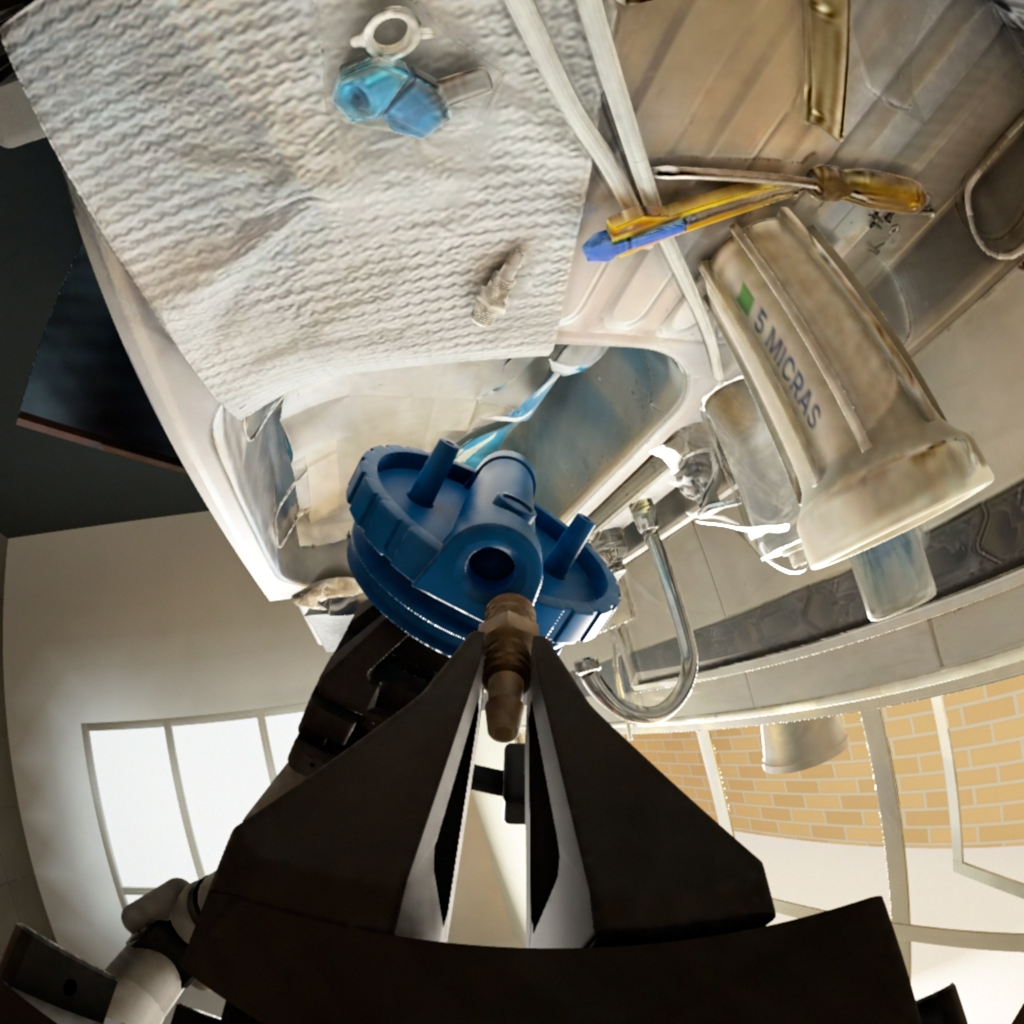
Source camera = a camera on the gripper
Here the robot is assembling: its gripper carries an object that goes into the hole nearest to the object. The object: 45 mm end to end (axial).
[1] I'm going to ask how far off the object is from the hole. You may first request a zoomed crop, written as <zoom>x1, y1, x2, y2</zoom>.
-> <zoom>350, 510, 600, 760</zoom>
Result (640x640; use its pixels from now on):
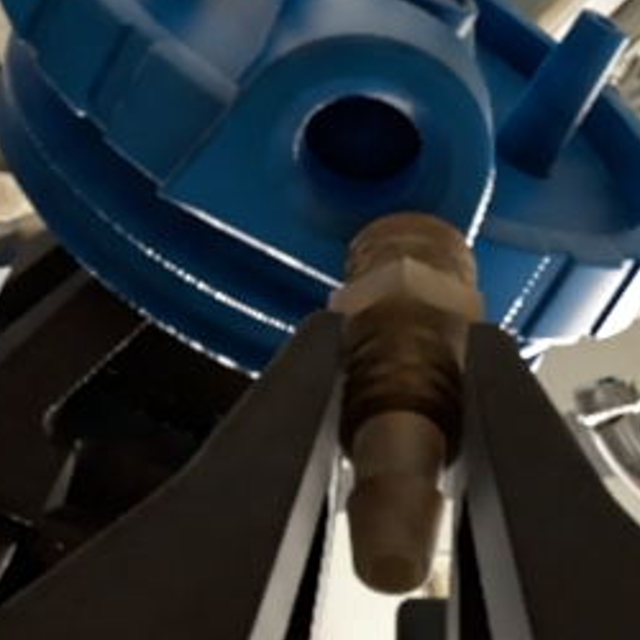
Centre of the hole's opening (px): (358, 164)
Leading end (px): (410, 264)
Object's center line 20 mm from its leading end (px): (403, 381)
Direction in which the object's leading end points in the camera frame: [0.03, -0.35, 0.93]
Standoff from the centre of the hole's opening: 3.6 mm
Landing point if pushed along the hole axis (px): (411, 248)
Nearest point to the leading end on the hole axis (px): (356, 178)
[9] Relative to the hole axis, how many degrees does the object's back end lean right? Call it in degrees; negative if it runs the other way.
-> 0
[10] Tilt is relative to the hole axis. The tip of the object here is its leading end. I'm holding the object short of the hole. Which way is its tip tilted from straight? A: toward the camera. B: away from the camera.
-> A
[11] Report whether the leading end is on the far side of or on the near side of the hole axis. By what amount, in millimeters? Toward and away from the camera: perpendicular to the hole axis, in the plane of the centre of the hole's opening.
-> 9.3 mm to the far side
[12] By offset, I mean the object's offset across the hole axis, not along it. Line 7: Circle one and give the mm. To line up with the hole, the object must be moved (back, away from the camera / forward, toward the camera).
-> Forward, toward the camera, 9.3 mm
